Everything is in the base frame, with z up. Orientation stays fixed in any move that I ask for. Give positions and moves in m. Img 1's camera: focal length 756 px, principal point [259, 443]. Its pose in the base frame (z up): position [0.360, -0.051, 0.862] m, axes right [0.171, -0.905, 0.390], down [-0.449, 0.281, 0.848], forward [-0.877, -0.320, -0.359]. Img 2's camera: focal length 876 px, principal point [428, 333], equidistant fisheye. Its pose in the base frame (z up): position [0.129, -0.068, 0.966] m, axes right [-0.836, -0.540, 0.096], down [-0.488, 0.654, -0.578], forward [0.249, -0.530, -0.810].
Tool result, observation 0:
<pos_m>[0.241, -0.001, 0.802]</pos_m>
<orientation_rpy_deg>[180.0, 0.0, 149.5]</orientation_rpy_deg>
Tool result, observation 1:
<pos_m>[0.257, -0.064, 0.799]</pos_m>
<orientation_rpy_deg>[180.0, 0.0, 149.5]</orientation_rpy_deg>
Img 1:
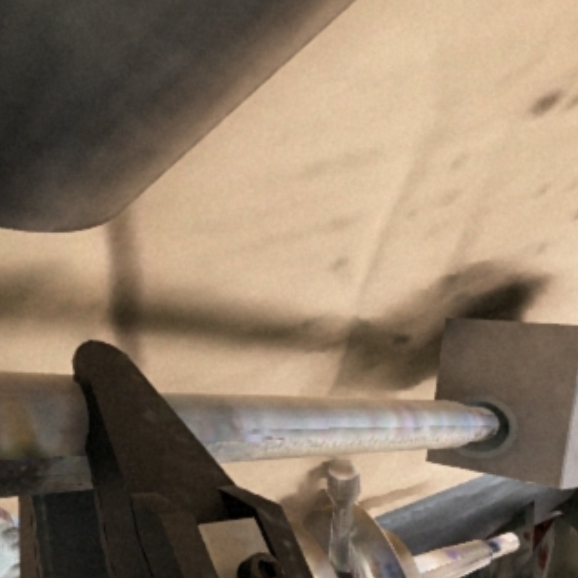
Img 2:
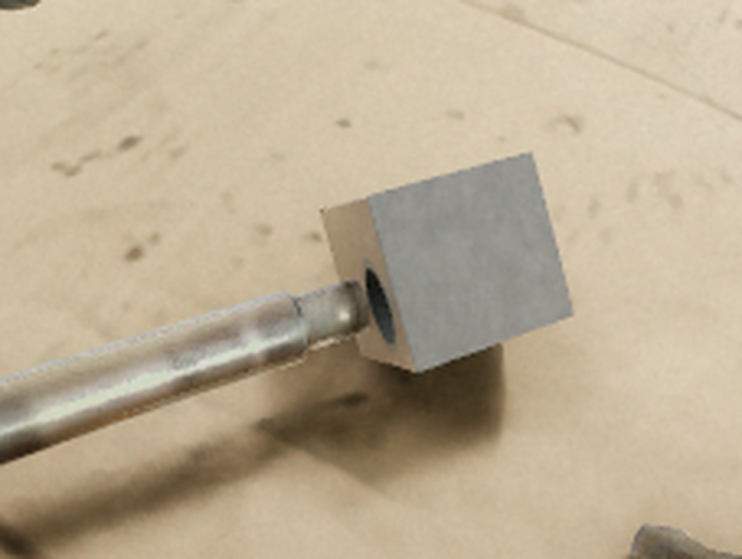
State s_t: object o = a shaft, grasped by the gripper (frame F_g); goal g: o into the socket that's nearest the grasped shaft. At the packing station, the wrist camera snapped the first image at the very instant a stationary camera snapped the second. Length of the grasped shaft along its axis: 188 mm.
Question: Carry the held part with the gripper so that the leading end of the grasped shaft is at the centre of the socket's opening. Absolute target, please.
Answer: [0.254, -0.066, 0.799]
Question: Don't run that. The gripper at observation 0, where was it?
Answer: [0.241, -0.001, 0.802]
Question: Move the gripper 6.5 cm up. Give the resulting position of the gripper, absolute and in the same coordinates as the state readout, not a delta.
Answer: [0.257, -0.064, 0.864]
